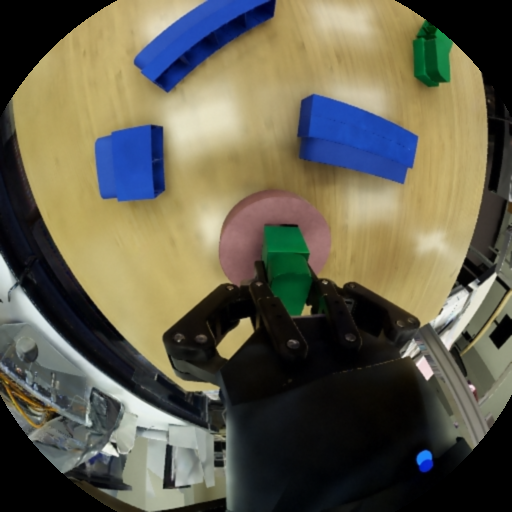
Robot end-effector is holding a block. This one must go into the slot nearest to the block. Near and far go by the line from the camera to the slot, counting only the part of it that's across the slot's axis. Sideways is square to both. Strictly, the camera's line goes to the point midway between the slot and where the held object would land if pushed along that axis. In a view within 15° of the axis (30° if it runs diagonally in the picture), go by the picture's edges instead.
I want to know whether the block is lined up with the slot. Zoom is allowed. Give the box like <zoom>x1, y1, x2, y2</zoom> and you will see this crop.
<zoom>220, 190, 340, 310</zoom>
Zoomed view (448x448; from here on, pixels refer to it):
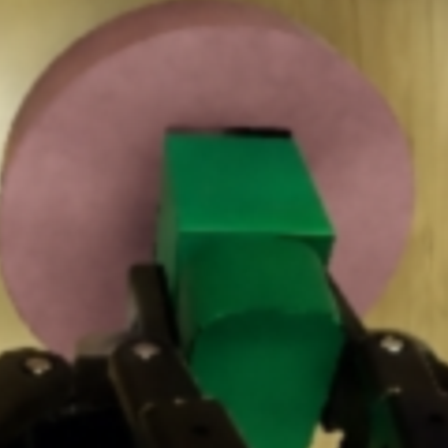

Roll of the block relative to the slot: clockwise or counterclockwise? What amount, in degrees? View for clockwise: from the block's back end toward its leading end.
counterclockwise, 1.7 deg

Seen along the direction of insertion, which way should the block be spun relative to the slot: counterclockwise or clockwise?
It should be spun clockwise.

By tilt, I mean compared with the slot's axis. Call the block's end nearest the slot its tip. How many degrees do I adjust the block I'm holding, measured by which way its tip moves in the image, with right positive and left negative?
-5.7°

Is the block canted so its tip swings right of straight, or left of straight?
Right

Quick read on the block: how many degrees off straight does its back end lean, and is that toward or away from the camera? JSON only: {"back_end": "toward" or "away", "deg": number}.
{"back_end": "away", "deg": 2.9}

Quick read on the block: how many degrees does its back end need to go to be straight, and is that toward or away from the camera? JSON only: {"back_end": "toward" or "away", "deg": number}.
{"back_end": "toward", "deg": 2.9}

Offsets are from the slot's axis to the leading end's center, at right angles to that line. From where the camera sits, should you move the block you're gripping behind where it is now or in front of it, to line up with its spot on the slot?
Behind

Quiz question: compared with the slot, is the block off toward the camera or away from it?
Toward it

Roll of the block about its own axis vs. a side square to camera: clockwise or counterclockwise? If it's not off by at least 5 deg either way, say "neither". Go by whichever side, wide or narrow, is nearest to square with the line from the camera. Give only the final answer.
clockwise

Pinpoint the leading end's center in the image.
(217, 245)

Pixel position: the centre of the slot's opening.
(215, 238)

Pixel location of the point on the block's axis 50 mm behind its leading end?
(246, 393)

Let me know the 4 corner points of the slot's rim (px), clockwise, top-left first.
(166, 124), (292, 129), (254, 332), (146, 335)

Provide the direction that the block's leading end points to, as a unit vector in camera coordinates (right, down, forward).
[-0.03, -0.60, 0.80]

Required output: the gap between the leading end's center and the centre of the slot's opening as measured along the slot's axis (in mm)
5.8 mm

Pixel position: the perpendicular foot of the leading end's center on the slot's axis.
(219, 250)

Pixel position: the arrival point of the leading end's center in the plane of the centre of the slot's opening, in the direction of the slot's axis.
(212, 233)
